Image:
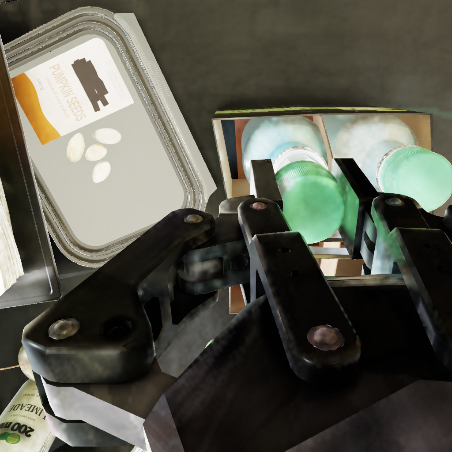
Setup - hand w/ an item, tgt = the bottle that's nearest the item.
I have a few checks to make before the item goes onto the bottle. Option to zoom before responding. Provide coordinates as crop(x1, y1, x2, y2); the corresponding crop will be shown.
crop(240, 120, 360, 240)
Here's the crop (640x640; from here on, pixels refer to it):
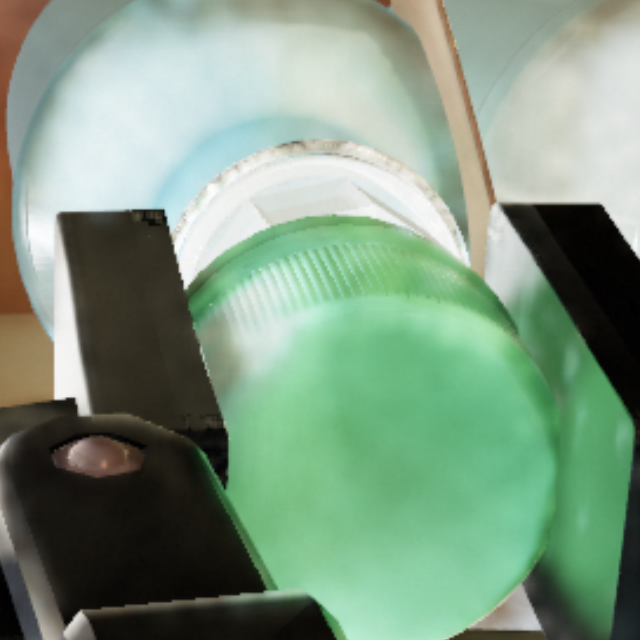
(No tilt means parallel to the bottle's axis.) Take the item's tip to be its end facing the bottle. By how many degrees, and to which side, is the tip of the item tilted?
2° to the left
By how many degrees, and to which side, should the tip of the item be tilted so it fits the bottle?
2° to the right
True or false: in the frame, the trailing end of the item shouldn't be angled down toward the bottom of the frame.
True
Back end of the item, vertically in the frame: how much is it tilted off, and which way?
8°, down
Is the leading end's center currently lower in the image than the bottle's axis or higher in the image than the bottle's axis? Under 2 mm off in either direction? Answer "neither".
neither
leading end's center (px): (324, 385)
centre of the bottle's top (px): (345, 339)
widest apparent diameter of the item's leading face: 361 px
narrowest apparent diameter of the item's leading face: 325 px
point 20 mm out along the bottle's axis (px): (388, 397)
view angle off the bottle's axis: 14°
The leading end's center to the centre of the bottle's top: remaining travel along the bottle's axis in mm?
Hard to tell when looking along the axis: about 4 to 23 mm. A look from the side would help.
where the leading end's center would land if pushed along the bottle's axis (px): (292, 335)
